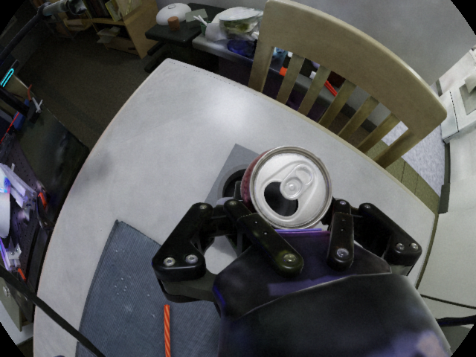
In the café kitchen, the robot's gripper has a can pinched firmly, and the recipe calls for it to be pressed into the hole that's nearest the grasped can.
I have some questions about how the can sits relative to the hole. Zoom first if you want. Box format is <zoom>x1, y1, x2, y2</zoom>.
<zoom>170, 110, 320, 260</zoom>
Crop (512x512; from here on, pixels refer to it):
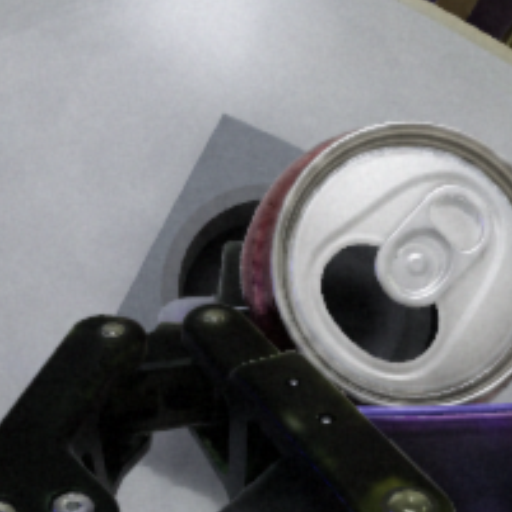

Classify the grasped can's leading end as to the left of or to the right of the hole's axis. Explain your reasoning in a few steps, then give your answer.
Bottom at (340,315), hole at (270,287)
Gap along the axis ≈ 3.2 mm
Pushed straight in, it lands at (338,316)
Its miss has a component of 67.8 px to the right
Scale that way ≈ 2.71 px/mm
Offset = 67.8 / 2.71 = 25.0 mm
So: Right

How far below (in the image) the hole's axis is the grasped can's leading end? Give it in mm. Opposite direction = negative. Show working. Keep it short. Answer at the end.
Bottom at (340,315), hole at (270,287)
Gap along the axis ≈ 3.2 mm
Pushed straight in, it lands at (338,316)
Its miss has a component of 29.4 px toward the bottom of the picture
Scale that way ≈ 2.7 px/mm
Offset = 29.4 / 2.7 = 10.9 mm
So: 10.9

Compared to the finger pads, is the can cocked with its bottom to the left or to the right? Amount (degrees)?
0°

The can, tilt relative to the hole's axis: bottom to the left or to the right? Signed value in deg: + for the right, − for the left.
4

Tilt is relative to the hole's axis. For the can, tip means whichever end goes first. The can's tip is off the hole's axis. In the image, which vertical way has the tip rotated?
Up

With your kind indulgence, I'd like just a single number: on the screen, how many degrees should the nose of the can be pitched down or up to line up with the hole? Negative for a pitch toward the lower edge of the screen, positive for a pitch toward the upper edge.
-2°

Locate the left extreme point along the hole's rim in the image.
(178,286)

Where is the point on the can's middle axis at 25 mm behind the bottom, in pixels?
(349,309)

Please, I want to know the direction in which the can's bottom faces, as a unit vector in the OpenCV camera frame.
[0.04, 0.20, 0.98]
